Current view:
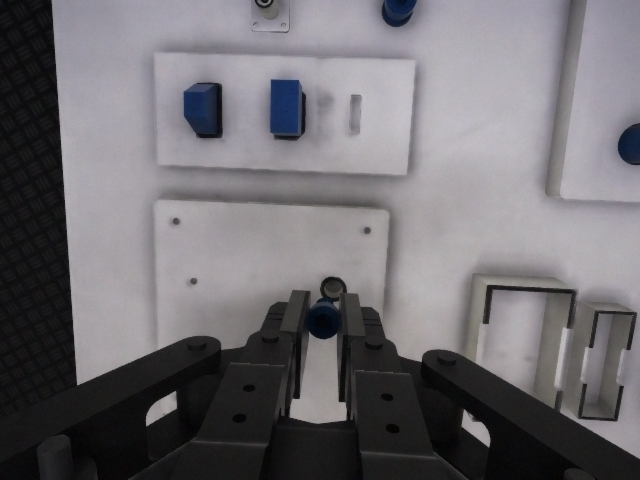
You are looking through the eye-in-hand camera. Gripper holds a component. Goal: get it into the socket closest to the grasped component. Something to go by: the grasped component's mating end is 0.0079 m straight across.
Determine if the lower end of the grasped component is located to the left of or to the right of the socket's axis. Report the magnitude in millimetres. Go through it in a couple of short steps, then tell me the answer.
Leading end at (324,306), socket at (333,289)
Gap along the axis ≈ 20.7 mm
Pushed straight in, it lands at (326,291)
Its miss has a component of 6.8 px left
Scale that way ≈ 2.1 px/mm
Offset = 6.8 / 2.1 = 3.2 mm
Answer: 3.2 mm left

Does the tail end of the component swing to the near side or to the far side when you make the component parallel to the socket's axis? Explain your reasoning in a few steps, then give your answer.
If it were straight, the component would be seen about 19° from end-on
It's seen about 12° from end-on
Its tail end leans 19 - 12 = 7° to the near side, so its leading end points to the far side
Answer: far side

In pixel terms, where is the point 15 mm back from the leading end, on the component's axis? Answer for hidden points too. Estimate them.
(324,314)

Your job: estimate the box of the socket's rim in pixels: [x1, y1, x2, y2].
[324, 280, 342, 298]

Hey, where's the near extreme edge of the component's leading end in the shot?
(325,296)

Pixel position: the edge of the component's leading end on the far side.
(323,315)

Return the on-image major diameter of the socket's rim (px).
19

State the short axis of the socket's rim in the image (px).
18

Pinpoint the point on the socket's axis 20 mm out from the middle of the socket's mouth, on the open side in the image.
(332,302)

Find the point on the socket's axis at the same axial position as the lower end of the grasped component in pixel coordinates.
(332,303)

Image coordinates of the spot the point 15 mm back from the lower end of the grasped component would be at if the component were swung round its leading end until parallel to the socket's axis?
(323,318)
